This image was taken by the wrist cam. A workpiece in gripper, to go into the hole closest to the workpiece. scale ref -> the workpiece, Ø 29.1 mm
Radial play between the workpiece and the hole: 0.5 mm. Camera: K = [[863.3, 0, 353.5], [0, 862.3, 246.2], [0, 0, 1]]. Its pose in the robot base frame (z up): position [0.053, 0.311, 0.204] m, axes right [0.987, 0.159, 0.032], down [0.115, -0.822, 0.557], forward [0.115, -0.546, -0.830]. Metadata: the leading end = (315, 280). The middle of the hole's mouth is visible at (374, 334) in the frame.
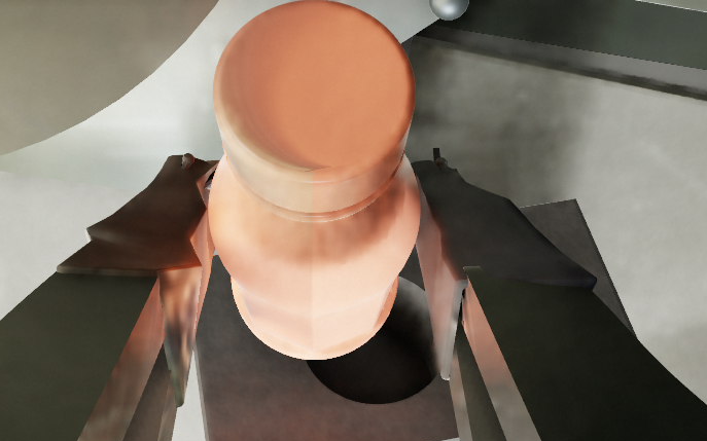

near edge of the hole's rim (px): (370, 404)
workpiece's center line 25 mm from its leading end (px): (314, 240)
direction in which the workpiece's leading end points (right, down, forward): [-0.04, 0.28, 0.96]
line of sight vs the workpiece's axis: 14°
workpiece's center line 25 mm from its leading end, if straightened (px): (316, 197)
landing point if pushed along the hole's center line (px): (314, 338)

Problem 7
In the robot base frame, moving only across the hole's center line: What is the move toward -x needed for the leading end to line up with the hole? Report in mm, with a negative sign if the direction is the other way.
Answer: -12.0

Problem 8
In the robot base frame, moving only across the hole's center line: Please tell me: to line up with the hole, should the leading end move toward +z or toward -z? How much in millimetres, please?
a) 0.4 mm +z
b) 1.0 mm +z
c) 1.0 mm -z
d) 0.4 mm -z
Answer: c

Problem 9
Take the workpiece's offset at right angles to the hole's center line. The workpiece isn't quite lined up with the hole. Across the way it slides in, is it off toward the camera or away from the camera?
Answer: toward

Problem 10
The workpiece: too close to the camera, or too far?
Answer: Too close

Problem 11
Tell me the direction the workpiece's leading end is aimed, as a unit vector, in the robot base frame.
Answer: [0.10, -0.76, -0.64]

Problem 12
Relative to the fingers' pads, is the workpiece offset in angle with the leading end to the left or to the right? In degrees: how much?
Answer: 0°

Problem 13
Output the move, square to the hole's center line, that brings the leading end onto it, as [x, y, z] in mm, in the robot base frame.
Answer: [12.0, 1.9, -1.0]

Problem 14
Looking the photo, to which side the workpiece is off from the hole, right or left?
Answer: Left

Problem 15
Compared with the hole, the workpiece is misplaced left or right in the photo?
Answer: Left

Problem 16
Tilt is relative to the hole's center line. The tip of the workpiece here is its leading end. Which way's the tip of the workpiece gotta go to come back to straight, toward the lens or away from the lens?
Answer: Toward

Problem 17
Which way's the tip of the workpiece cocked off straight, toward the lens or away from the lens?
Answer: Away
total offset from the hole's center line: 12.2 mm
